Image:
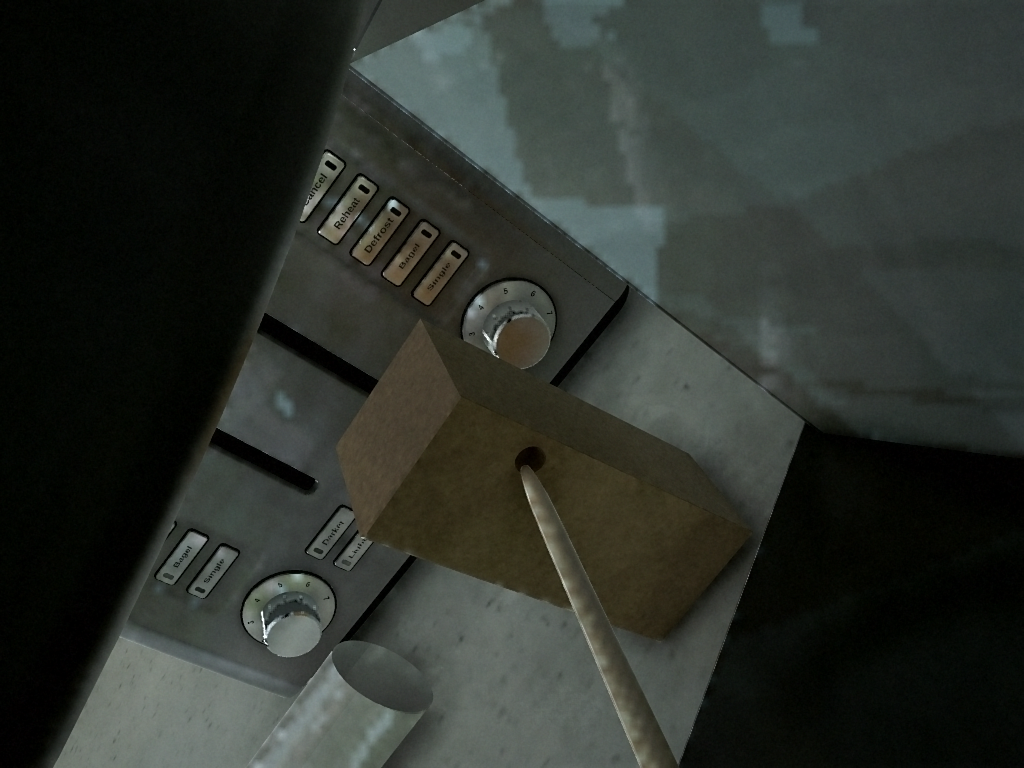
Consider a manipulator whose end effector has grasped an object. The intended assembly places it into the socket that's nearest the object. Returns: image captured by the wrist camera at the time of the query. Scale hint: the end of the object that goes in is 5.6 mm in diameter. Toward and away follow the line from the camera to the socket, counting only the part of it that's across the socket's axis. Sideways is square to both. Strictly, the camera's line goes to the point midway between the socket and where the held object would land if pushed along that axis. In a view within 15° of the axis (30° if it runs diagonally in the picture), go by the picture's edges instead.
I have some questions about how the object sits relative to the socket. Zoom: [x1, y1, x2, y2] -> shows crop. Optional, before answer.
[480, 410, 590, 520]
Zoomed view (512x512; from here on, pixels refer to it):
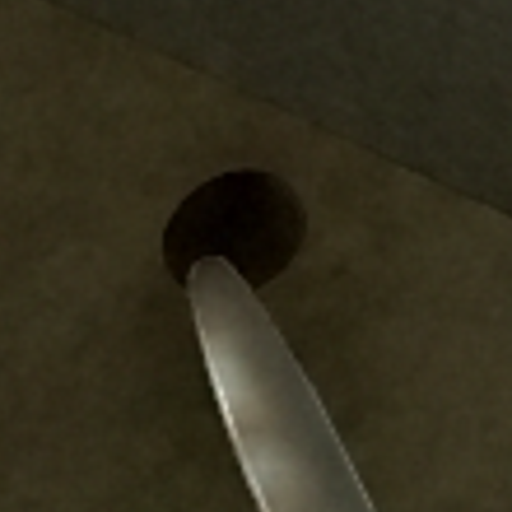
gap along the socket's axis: 1.2 mm
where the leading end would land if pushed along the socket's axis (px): x=200, y=257
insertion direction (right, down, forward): [-0.30, -0.49, 0.82]
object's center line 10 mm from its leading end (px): x=251, y=368

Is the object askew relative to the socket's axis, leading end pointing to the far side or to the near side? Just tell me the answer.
far side

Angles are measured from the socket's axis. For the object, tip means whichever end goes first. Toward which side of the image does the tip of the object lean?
Right
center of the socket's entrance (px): x=234, y=234

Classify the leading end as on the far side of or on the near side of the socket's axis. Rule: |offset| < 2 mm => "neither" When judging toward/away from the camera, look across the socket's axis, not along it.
neither
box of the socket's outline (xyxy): [161, 169, 307, 297]

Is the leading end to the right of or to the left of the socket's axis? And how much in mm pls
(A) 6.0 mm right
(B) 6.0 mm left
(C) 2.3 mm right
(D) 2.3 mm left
D

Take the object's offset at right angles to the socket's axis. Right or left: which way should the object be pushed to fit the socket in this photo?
It should be pushed to the right.
